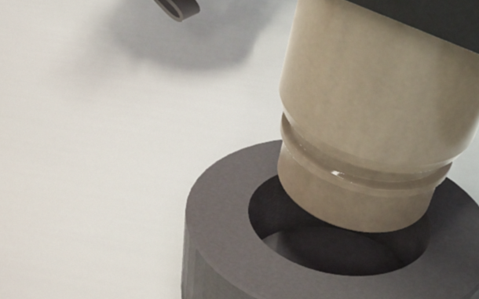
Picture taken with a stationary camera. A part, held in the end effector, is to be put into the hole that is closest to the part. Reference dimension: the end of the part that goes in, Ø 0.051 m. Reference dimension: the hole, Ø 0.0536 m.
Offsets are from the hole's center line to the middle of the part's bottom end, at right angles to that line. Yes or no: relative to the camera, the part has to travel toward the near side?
Yes
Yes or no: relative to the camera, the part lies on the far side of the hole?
Yes
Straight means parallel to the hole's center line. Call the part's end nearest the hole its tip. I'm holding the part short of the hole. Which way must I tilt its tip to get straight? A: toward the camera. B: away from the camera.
A
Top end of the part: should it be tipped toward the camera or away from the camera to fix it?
away
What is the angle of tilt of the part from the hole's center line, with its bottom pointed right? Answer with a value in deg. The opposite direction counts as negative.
-6
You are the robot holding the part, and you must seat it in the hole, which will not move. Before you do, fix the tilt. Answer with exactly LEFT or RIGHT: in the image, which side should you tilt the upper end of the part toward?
LEFT
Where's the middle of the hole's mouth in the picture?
(339, 216)
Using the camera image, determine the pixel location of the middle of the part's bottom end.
(353, 180)
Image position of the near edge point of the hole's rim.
(329, 273)
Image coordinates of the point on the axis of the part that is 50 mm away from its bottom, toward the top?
(396, 39)
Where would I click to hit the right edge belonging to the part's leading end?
(429, 199)
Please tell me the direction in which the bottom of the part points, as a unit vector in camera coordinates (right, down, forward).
[-0.14, 0.79, 0.60]
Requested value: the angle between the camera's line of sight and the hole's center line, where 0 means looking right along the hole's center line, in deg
55°
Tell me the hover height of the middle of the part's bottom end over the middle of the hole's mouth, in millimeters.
4.1 mm
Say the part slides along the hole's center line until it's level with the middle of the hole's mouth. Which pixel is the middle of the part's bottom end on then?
(351, 191)
